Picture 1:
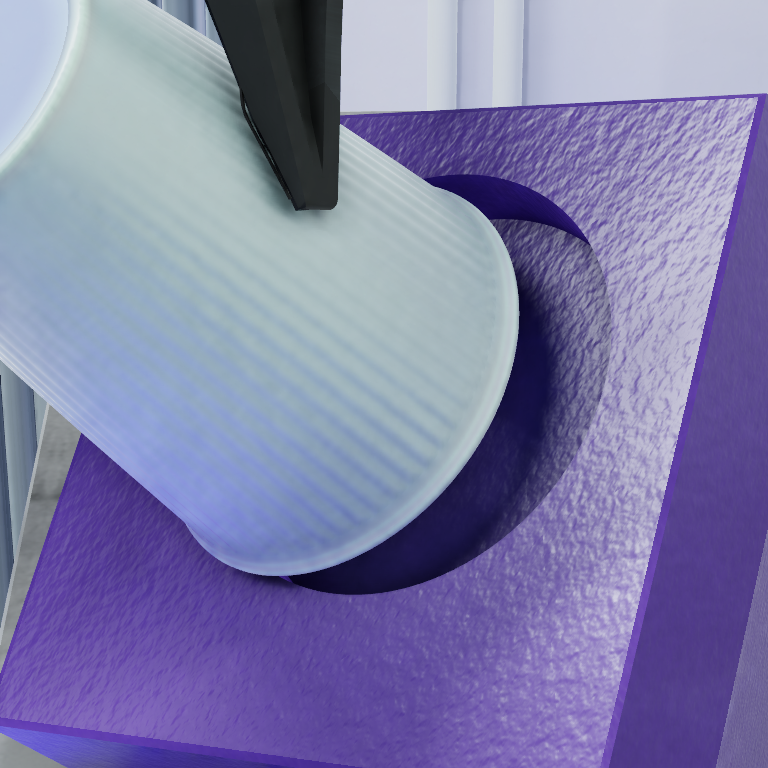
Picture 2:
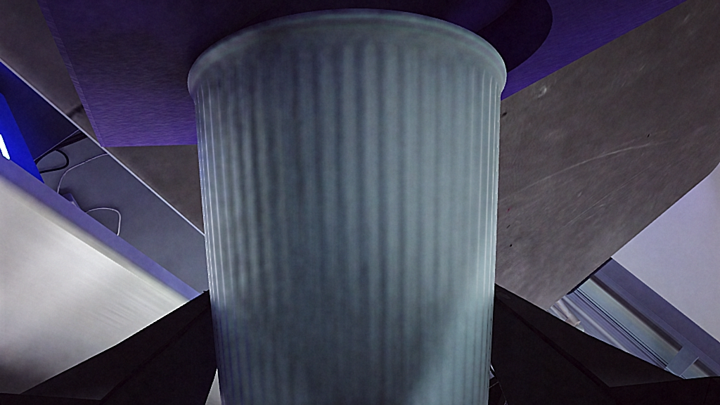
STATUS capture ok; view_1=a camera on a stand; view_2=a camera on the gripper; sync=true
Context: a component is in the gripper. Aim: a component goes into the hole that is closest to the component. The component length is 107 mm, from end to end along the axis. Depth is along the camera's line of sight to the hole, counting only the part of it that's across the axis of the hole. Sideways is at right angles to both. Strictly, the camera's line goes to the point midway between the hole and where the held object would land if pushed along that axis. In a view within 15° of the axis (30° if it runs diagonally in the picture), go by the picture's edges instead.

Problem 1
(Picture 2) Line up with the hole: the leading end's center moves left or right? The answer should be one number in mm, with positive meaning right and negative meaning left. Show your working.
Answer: Leading end at (346, 91), hole at (380, 66)
Gap along the axis ≈ 6.1 mm
Pushed straight in, it lands at (343, 70)
Its miss has a component of 36.5 px left
Scale that way ≈ 3.64 px/mm
Offset = 36.5 / 3.64 = 10.0 mm
Answer: 10.0
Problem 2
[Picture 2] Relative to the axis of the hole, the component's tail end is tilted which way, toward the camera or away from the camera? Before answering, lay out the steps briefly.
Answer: If it were straight, the component would be seen about 71° from end-on
It's seen about 67° from end-on
Its tail end leans 71 - 67 = 4° toward the camera, so its leading end points away from the camera
Answer: toward
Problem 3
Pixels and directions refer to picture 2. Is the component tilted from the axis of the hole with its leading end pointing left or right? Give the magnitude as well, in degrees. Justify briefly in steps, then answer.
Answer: Leading end at (346, 91)
50 mm back along its center line: (351, 277)
If it were straight, that would be at (370, 275)
The difference has a component of 18.5 px left
At about 3.86 px/mm, that's 18.5 / 3.86 = 4.8 mm
Its tail end leans asin(4.8 / 50) = 6° that way, so its leading end points right
Answer: right, 6°
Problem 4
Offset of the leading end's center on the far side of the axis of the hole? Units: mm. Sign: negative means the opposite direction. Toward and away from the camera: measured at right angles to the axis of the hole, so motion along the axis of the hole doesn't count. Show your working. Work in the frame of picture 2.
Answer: Picture 2: leading end at (346, 91), hole at (380, 66)
Picture 1: leading end at (340, 377), hole at (400, 376)
Let g be the gap along the axis, d the offset away from picture 2's camera, and s the offset to the right in picture 2
s ≈ -10.0 mm
In picture 2 it looks 5.2 mm out along the axis: 0.93 g + 0.36 d + 0.01 s = 5.2
In picture 1 it looks 8.6 mm out along the axis: 0.66 g - 0.64 d - 0.4 s = 8.6
Solving: g = 6.1 mm, d = -0.9 mm
Answer: -0.9
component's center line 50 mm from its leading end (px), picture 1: (174, 250)
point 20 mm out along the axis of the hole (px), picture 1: (348, 329)
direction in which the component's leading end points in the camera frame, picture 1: [0.58, 0.45, 0.68]
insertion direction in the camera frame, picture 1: [0.49, 0.44, 0.75]
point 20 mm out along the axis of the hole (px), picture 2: (389, 136)
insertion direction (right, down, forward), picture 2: [-0.13, -0.99, 0.11]
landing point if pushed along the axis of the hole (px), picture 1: (355, 391)
